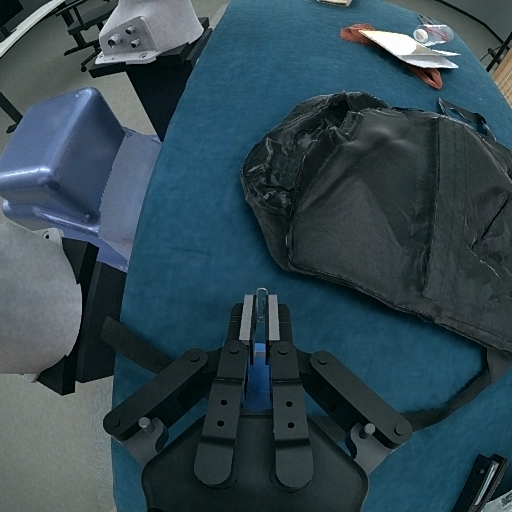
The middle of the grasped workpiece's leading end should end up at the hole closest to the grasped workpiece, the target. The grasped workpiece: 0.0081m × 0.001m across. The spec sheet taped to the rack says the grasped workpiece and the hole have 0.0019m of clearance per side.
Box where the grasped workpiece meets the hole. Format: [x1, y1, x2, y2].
[180, 270, 290, 380]
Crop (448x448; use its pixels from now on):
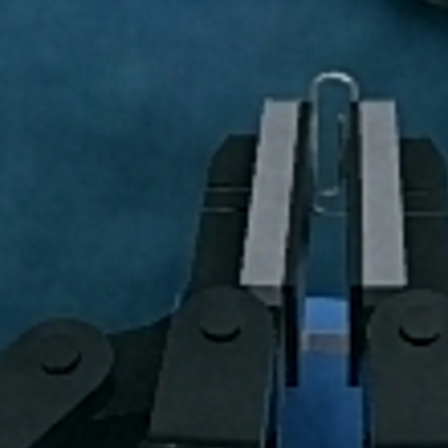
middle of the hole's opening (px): (338, 342)
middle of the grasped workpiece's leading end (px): (329, 216)
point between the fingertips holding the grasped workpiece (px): (328, 178)
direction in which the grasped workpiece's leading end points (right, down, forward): [0.01, 0.85, 0.52]
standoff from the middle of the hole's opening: 28.1 mm
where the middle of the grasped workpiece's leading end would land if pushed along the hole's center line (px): (325, 348)
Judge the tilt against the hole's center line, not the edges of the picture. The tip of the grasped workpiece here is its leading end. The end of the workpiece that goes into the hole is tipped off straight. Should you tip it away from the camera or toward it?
toward
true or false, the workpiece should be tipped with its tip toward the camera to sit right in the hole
true
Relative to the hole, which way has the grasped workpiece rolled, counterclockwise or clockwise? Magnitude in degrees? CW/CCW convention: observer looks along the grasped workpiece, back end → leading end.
Hard to tell from this view: probably between 27° clockwise and 7° counterclockwise. A closer look or another angle would help.
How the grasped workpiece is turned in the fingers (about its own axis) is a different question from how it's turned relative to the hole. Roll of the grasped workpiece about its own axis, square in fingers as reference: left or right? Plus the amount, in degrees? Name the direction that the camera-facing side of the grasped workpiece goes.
Can't tell exactly from this view: somewhere between 10° left and 24° right. I'd look again from closer, or from another side.
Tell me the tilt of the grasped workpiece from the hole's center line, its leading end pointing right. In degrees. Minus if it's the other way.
1
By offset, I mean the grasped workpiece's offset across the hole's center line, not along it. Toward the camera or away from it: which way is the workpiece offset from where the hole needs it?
Toward
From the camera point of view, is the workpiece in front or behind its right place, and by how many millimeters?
In front, 1.9 mm
